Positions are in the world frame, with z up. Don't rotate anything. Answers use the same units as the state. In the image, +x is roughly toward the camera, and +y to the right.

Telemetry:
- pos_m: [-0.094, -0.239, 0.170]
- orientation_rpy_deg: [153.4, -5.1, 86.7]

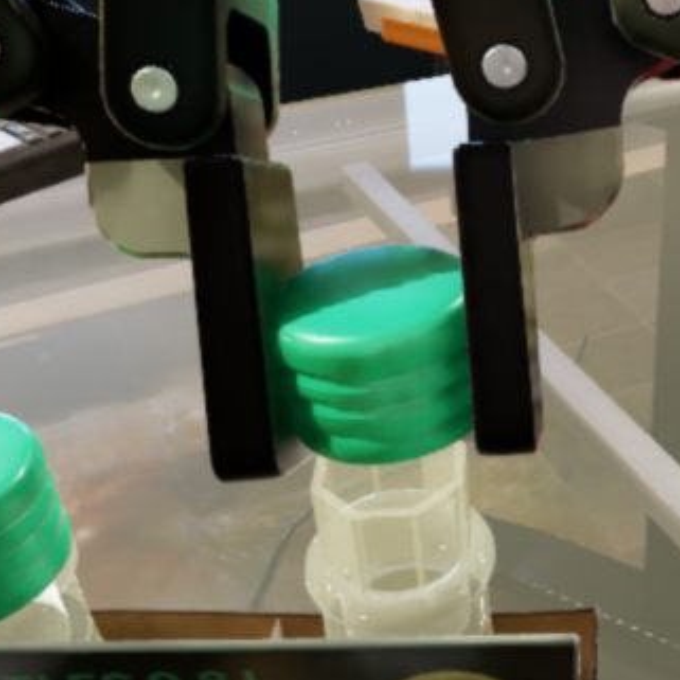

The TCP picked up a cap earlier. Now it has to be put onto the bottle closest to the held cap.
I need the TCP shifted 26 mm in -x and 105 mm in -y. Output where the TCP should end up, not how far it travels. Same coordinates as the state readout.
[-0.120, -0.344, 0.170]

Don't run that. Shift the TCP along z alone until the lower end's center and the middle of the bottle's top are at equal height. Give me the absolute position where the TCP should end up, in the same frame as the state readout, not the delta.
[-0.094, -0.239, 0.163]
